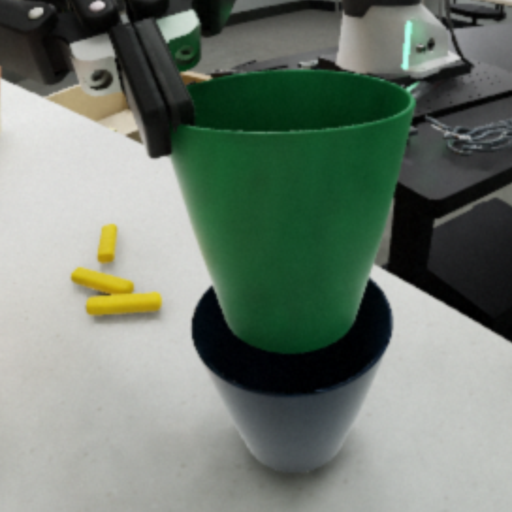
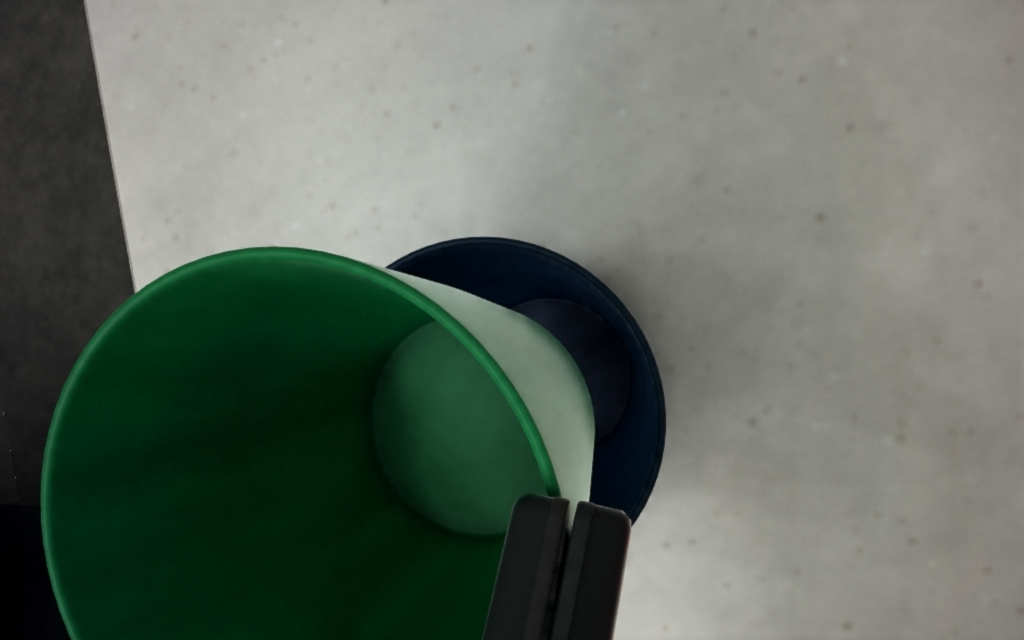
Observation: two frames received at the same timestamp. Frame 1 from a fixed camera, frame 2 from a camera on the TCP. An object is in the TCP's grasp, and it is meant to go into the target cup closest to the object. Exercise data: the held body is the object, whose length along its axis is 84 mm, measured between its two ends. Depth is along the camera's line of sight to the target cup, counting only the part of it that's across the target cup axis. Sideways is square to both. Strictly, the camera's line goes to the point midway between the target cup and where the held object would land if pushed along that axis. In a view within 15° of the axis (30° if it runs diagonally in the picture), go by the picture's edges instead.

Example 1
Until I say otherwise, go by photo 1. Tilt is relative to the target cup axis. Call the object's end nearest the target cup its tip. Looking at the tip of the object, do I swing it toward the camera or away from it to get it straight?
Away
